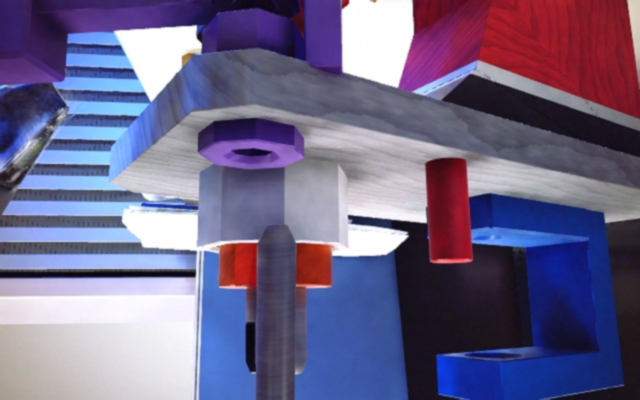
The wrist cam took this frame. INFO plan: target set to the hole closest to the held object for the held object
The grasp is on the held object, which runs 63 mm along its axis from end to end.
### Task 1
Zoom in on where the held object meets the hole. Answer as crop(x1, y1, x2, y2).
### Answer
crop(130, 40, 490, 400)
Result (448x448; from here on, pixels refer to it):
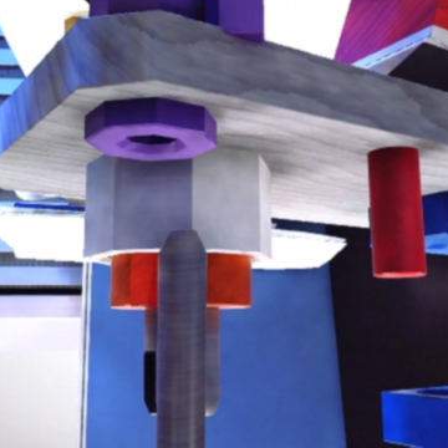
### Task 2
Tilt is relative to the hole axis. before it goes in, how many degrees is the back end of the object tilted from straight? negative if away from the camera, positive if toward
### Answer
-9°
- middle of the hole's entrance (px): (151, 145)
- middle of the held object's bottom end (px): (183, 229)
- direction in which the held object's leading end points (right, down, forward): [0.01, -1.00, 0.03]
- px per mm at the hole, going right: 6.8
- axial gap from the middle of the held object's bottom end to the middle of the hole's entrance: 12.5 mm
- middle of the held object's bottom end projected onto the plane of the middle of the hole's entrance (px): (183, 146)
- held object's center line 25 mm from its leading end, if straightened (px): (182, 409)
